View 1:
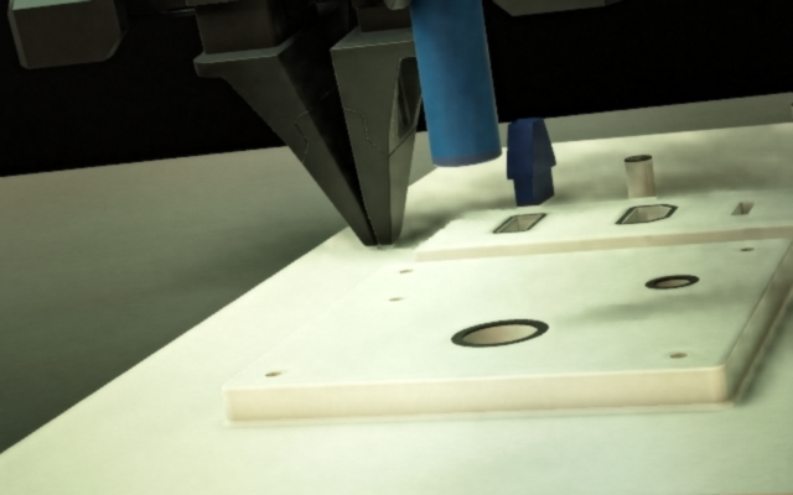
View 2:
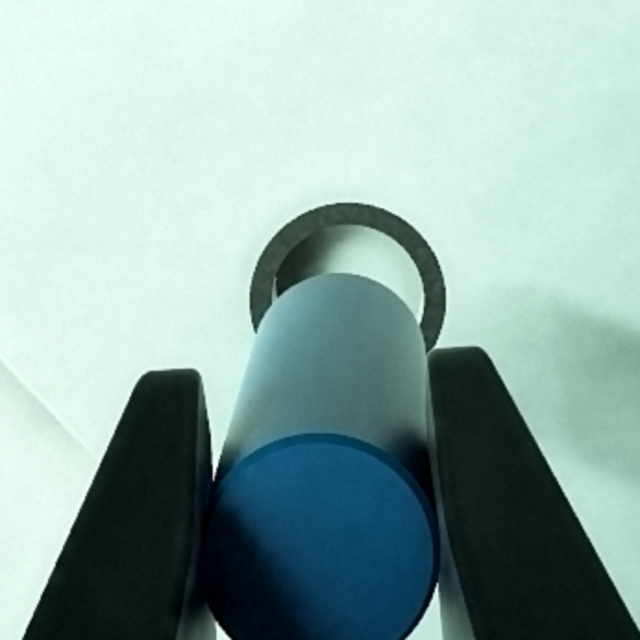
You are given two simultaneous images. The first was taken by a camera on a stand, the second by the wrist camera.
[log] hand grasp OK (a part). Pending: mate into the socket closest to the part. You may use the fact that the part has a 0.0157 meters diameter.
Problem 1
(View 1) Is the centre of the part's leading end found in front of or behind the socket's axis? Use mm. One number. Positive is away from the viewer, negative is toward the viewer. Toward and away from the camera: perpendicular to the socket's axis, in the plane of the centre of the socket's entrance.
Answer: 3.7
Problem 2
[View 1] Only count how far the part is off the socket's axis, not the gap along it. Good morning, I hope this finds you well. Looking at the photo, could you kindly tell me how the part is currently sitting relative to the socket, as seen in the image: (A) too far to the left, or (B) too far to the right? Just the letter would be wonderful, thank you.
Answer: A
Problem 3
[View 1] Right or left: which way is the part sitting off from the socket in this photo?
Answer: left
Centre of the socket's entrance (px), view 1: [499, 332]
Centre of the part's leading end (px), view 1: [467, 160]
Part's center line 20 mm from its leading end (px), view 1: [454, 71]
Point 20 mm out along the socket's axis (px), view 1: [487, 246]
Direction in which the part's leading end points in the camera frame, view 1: [0.15, 0.97, 0.19]
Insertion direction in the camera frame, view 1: [0.14, 0.97, 0.20]
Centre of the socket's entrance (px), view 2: [347, 300]
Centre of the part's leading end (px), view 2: [339, 357]
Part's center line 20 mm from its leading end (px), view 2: [332, 423]
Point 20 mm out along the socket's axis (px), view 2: [343, 347]
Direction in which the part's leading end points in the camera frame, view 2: [-0.02, -0.01, 1.00]
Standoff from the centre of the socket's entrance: 39.1 mm
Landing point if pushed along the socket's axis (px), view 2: [348, 263]
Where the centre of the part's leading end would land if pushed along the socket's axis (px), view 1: [490, 329]
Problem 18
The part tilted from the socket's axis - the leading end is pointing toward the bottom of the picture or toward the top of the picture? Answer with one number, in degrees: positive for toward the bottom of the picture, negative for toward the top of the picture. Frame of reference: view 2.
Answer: 1
